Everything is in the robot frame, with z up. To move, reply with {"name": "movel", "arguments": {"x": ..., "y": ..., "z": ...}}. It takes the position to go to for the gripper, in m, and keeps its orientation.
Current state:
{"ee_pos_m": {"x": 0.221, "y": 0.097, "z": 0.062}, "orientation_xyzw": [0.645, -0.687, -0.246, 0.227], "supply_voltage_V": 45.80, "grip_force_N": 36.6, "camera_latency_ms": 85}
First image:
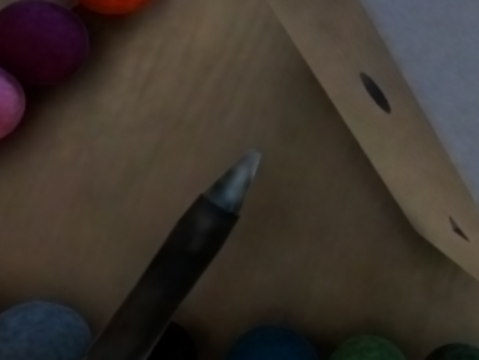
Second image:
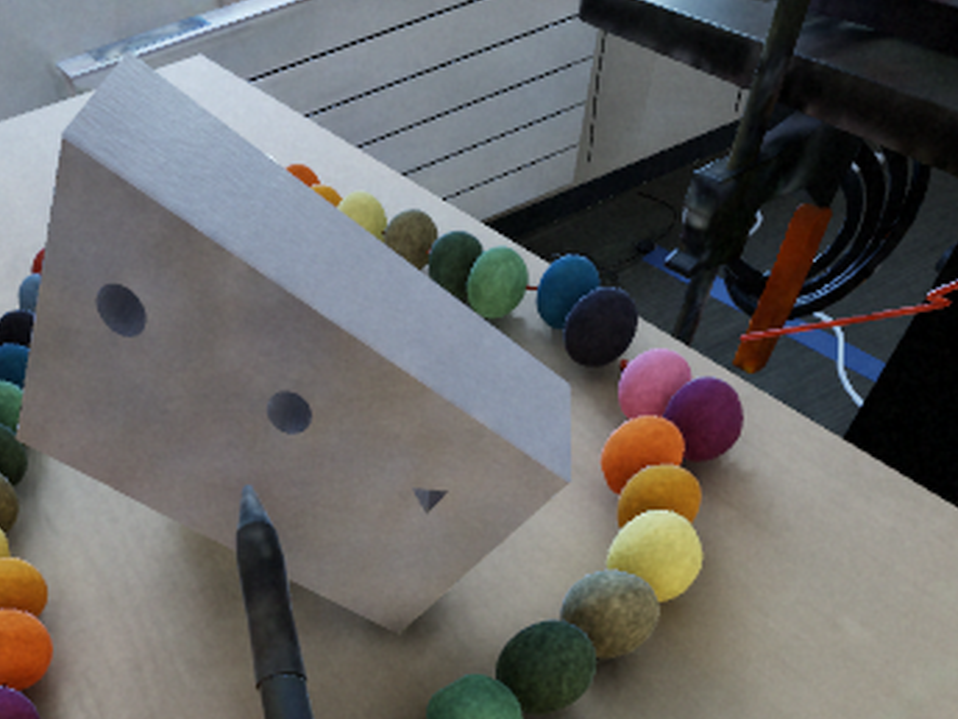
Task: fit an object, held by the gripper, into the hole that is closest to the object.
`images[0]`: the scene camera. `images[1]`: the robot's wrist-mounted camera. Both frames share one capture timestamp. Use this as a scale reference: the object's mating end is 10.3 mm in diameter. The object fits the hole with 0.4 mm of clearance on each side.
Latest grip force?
36.6 N

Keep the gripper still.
{"name": "movel", "arguments": {"x": 0.221, "y": 0.097, "z": 0.062}}
